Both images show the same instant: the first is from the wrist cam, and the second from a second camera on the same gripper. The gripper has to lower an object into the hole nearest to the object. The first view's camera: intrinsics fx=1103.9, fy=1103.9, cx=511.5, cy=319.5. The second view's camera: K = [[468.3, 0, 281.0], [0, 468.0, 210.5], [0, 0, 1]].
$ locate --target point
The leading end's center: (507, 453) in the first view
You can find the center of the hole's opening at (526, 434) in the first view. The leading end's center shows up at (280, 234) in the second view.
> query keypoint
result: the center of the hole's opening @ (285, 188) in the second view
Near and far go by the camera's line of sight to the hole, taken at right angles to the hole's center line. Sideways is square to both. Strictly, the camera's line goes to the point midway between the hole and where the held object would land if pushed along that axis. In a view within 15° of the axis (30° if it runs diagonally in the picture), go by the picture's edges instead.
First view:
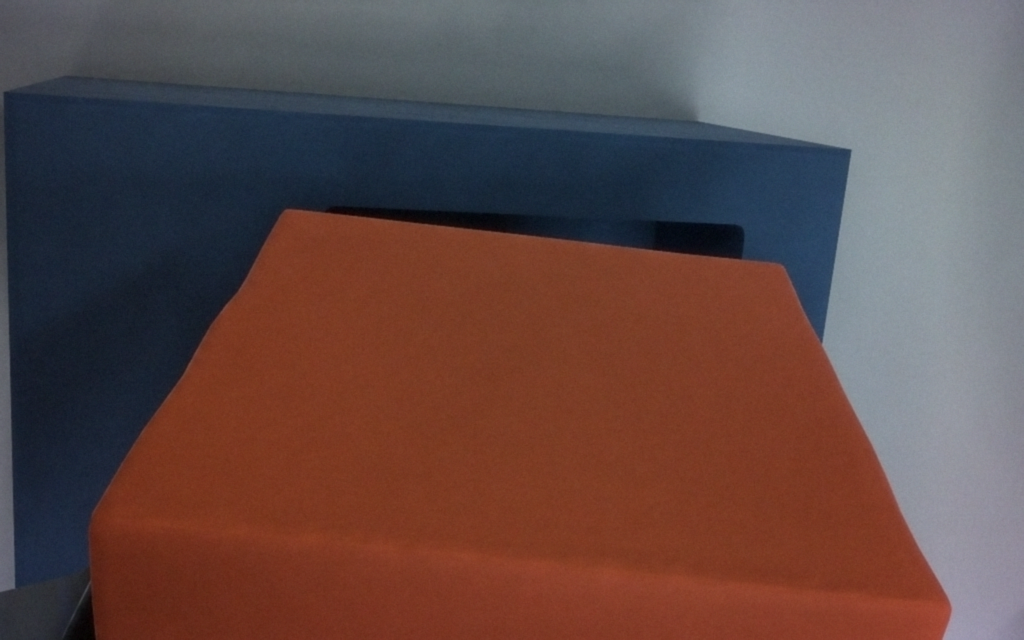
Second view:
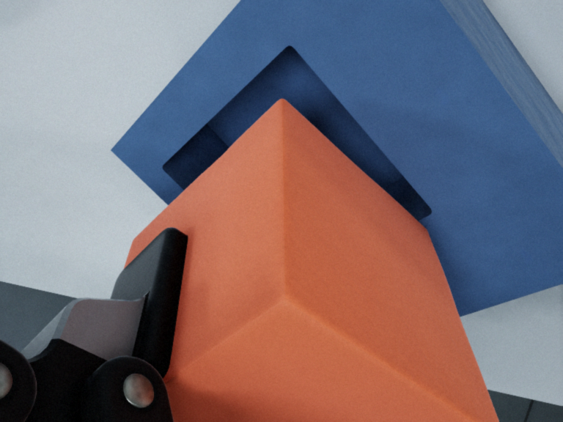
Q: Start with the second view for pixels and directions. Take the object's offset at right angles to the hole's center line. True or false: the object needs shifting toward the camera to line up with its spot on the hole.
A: True
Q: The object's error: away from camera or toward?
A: Away from the camera.
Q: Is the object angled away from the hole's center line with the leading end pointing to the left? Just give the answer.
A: yes
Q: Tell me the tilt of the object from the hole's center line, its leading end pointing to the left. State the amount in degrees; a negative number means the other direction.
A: 18
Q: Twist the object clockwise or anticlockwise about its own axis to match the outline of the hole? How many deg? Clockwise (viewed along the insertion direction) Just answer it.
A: 0 deg
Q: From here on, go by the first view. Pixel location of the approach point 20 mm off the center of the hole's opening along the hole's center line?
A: (567, 488)
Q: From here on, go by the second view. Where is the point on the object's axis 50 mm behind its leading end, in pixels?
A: (283, 393)
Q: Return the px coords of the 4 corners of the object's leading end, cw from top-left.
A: (132, 239), (282, 94), (428, 229), (278, 328)
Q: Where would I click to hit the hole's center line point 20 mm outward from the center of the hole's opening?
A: (262, 227)
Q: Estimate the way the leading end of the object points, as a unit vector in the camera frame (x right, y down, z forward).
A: [-0.02, -0.62, 0.79]
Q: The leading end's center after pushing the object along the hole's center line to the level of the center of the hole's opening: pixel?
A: (294, 206)
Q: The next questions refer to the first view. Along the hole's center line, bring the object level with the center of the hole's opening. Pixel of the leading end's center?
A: (483, 418)
